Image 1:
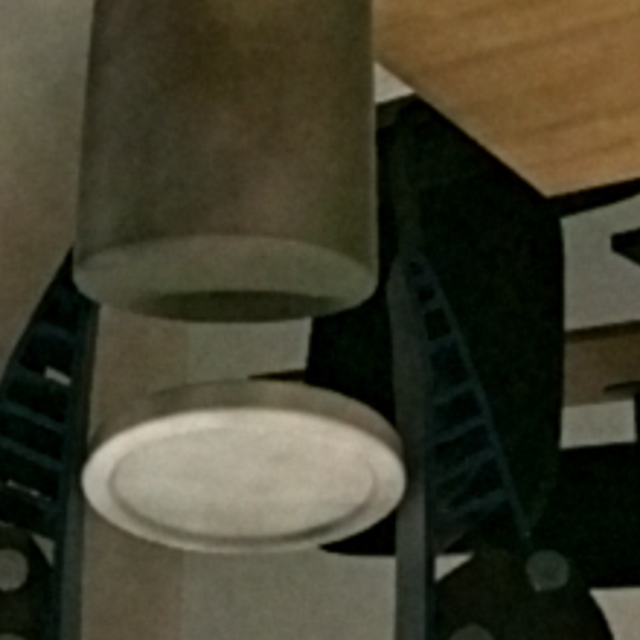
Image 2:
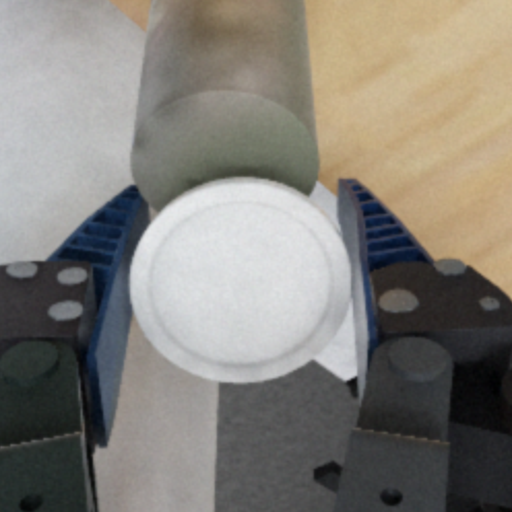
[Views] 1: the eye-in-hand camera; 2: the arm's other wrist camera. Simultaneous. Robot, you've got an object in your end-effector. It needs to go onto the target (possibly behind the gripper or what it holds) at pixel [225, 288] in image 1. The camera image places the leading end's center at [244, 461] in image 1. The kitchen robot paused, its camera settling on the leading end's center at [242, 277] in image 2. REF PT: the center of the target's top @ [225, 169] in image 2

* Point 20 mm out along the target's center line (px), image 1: [222, 445]
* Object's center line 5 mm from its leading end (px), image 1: [244, 495]
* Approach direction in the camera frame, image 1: [-0.01, -0.98, 0.22]
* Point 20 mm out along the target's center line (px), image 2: [224, 238]
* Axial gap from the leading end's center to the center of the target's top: 20.8 mm
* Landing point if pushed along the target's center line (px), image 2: [241, 205]
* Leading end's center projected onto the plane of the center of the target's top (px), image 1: [245, 309]

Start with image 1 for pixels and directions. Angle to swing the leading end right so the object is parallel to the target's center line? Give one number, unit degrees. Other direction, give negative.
0

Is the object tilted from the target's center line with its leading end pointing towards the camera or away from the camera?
Away

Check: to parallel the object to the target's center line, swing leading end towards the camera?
Yes

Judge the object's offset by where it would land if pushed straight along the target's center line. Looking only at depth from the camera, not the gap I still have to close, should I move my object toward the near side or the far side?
Toward the near side.

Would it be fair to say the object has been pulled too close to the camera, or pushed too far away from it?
pushed
